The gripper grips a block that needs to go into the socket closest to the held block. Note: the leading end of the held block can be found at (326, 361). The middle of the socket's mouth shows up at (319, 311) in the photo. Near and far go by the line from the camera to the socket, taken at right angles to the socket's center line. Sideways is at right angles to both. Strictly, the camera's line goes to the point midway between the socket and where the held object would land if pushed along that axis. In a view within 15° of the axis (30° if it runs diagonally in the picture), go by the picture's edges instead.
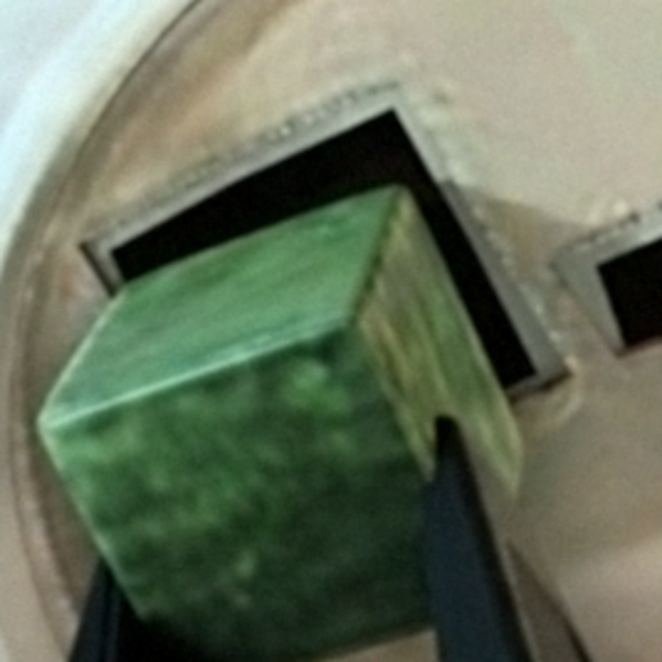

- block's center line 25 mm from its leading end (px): (275, 492)
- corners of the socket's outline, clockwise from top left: (67, 245), (390, 72), (573, 378), (256, 524)
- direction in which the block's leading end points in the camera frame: [0.13, -0.41, 0.90]
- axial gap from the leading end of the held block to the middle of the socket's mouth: 3.4 mm
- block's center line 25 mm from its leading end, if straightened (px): (274, 491)
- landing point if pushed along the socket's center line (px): (332, 345)

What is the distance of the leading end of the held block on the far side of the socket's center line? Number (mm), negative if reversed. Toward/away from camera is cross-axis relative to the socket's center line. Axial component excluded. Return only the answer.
2.9

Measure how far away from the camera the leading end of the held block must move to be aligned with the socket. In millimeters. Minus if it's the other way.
-2.9

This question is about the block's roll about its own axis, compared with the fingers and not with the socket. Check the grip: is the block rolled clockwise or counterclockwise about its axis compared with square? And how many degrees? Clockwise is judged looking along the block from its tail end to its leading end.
clockwise, 2°

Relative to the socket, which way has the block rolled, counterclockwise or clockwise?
clockwise

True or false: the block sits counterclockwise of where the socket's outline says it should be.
False.

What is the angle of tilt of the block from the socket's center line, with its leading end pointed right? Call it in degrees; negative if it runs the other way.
0

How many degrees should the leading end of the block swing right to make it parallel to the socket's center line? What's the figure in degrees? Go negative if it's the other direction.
0
